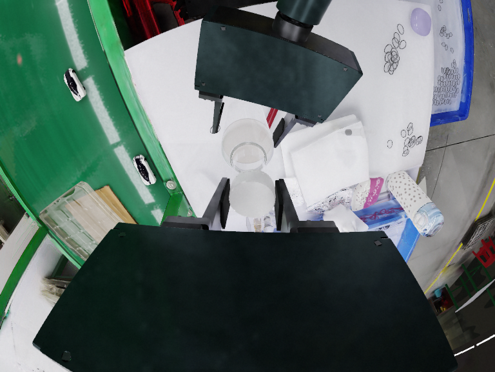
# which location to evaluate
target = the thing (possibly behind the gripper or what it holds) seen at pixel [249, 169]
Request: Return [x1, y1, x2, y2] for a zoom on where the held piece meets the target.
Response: [200, 130, 300, 230]
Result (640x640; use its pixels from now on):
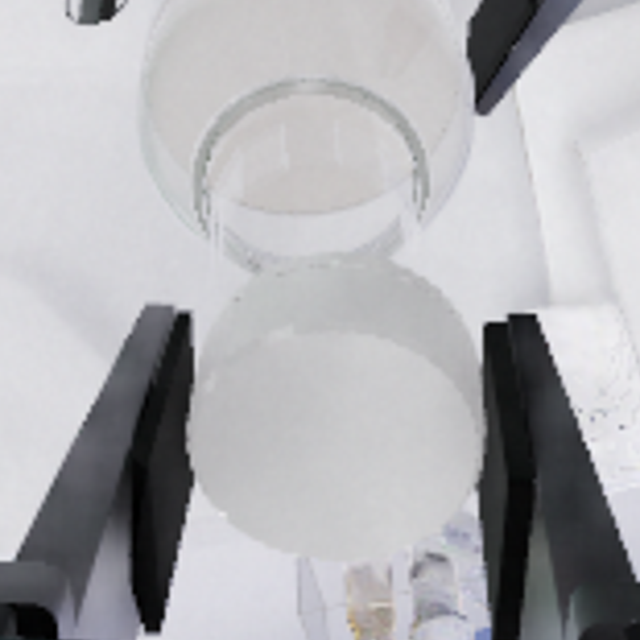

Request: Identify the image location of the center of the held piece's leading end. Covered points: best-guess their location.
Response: (339, 373)

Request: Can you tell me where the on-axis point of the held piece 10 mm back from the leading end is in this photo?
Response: (337, 414)

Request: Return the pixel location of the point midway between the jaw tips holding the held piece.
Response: (338, 391)

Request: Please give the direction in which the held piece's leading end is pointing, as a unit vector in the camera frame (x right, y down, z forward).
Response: [0.05, -0.54, 0.84]

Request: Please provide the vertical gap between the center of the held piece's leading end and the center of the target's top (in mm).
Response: 30.9

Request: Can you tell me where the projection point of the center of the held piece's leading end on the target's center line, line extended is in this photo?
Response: (324, 373)

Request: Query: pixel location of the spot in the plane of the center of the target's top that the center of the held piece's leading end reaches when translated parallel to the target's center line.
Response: (329, 254)

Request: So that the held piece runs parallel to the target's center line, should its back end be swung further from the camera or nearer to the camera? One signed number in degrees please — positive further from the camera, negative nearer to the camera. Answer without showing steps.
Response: 4

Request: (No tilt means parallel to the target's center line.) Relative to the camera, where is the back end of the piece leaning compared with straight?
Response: Toward the camera

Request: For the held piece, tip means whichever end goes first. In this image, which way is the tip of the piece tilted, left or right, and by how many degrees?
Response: Right, 4 degrees

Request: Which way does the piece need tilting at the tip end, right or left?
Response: Left
